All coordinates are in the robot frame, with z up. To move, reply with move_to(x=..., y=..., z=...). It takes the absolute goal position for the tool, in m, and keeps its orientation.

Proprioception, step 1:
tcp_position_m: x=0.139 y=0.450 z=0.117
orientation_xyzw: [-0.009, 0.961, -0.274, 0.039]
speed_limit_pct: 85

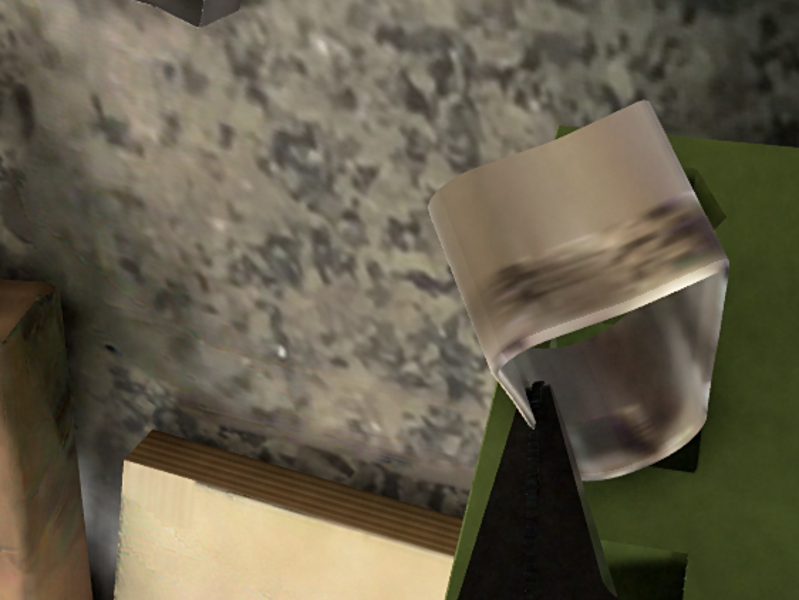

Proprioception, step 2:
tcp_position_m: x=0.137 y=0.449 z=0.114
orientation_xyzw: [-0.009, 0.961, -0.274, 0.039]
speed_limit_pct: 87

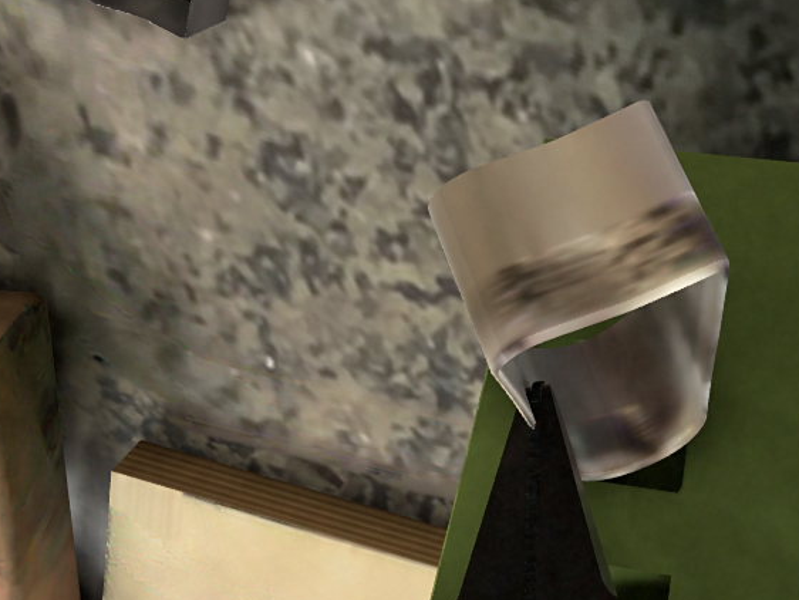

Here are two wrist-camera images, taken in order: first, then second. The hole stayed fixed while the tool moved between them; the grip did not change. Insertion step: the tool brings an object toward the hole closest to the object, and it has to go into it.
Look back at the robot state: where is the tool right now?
x=0.137 y=0.449 z=0.114
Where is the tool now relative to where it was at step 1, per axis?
x=-0.002 y=-0.001 z=-0.003
